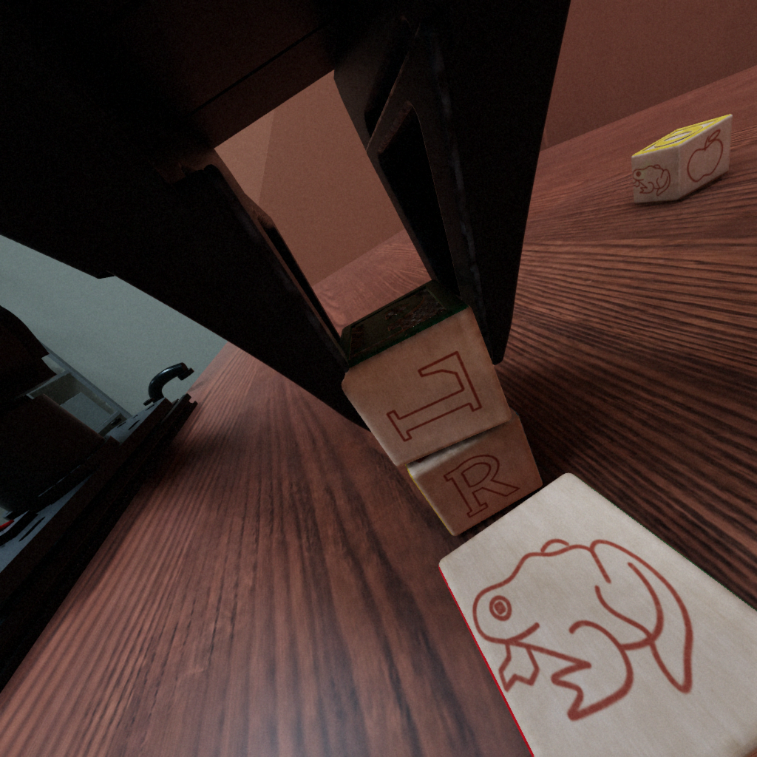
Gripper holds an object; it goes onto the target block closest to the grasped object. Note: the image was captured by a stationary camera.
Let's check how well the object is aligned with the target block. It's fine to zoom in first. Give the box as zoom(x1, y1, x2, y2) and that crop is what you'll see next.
zoom(340, 300, 580, 540)
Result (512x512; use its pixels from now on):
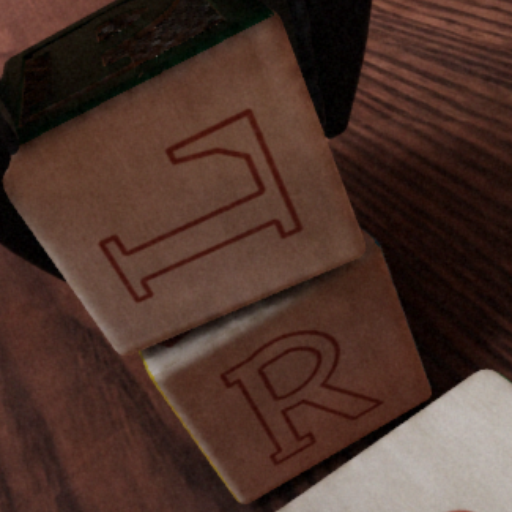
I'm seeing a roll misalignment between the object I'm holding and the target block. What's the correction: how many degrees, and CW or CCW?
10.1° CCW
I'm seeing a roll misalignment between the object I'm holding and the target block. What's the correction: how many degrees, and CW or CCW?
10.1° CCW
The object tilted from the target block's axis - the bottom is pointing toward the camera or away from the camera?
Toward
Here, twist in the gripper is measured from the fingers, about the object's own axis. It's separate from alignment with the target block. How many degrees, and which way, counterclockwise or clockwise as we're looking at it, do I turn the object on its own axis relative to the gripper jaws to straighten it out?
8.0 degrees counterclockwise
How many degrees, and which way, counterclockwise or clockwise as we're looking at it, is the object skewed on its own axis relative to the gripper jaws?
8.0 degrees clockwise
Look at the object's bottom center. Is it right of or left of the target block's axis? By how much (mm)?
0 mm
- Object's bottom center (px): x=210, y=235
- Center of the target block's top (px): x=210, y=239
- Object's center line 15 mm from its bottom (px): x=163, y=146
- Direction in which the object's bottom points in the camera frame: [0.47, 0.77, 0.44]
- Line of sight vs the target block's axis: 50.9 degrees
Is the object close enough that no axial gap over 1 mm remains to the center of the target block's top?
Yes
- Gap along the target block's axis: 0 mm
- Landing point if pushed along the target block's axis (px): x=211, y=238
